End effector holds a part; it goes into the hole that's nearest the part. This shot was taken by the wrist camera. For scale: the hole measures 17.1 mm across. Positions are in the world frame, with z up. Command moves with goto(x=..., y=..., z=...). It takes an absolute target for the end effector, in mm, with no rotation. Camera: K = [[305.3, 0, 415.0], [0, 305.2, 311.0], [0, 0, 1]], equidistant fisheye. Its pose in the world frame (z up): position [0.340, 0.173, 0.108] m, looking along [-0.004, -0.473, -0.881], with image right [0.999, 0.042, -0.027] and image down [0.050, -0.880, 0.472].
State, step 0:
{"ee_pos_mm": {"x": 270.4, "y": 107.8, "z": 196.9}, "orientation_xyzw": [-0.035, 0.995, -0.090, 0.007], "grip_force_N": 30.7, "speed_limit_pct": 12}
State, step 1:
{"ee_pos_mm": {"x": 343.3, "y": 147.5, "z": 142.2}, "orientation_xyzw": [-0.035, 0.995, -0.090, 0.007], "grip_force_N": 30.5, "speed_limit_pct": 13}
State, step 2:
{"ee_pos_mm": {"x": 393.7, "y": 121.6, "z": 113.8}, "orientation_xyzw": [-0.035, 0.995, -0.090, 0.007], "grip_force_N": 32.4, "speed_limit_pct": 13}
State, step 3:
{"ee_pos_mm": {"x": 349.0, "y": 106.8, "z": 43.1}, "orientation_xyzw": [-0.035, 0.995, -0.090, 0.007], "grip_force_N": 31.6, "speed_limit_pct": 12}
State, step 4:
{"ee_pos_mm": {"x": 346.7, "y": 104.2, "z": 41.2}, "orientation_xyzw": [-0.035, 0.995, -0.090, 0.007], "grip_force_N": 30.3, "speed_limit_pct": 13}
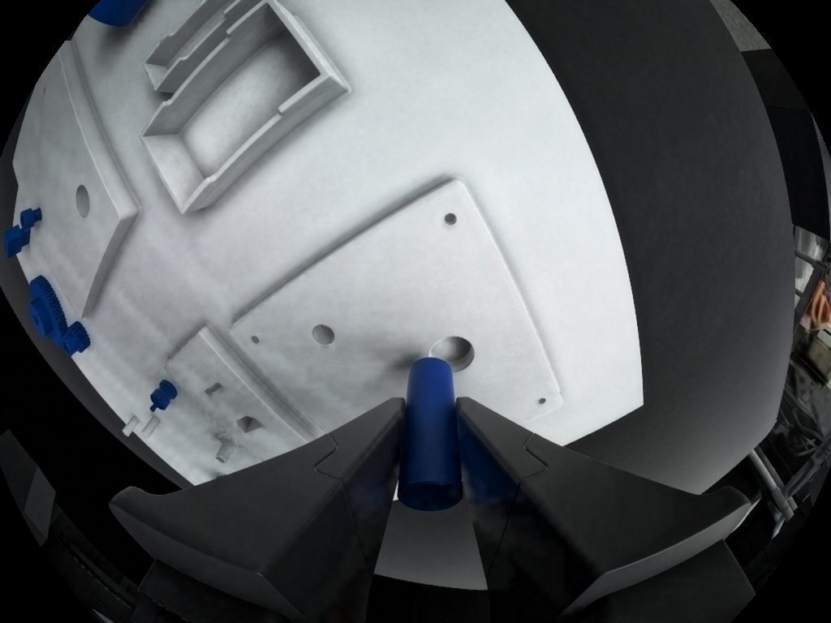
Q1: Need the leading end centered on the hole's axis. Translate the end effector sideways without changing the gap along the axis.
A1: goto(x=354.9, y=106.2, z=41.2)

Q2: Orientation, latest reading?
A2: [-0.035, 0.995, -0.090, 0.007]

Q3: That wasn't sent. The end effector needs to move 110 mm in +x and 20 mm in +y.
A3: goto(x=456.7, y=124.2, z=41.2)
